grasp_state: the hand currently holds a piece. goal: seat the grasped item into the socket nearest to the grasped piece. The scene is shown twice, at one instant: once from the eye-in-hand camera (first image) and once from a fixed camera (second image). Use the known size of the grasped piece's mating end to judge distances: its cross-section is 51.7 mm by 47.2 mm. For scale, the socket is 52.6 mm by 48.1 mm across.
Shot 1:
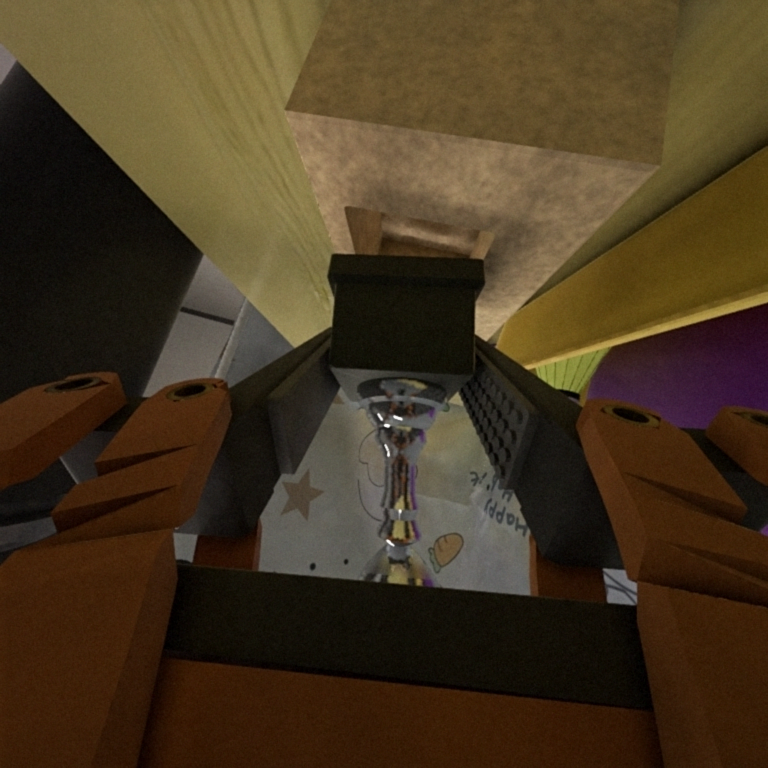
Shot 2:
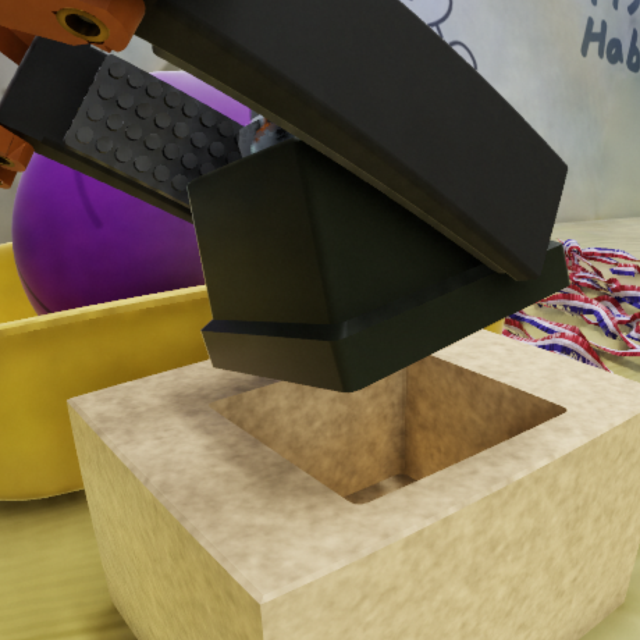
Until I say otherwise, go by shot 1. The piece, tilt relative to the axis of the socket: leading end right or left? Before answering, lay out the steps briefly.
Leading end at [402, 307]
50 mm back along its center line: [395, 434]
If it were straight, that would be at [367, 430]
The difference has a component of 26.7 px right
At about 2.83 px/mm, that's 26.7 / 2.83 = 9.4 mm
Its back end leans asin(9.4 / 50) = 11° that way, so its leading end points left
So: left
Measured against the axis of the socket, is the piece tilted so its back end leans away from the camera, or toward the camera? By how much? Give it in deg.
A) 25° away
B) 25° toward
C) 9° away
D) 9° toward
D
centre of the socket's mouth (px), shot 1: [412, 272]
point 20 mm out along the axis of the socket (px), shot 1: [400, 316]
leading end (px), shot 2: [386, 324]
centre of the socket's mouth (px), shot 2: [387, 406]
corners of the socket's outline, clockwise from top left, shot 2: [205, 404], [404, 345], [571, 409], [357, 507]
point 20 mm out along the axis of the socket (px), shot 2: [386, 304]
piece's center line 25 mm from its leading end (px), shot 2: [349, 190]
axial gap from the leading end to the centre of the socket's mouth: 16.2 mm
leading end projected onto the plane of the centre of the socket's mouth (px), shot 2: [386, 406]
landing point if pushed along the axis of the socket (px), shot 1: [412, 272]
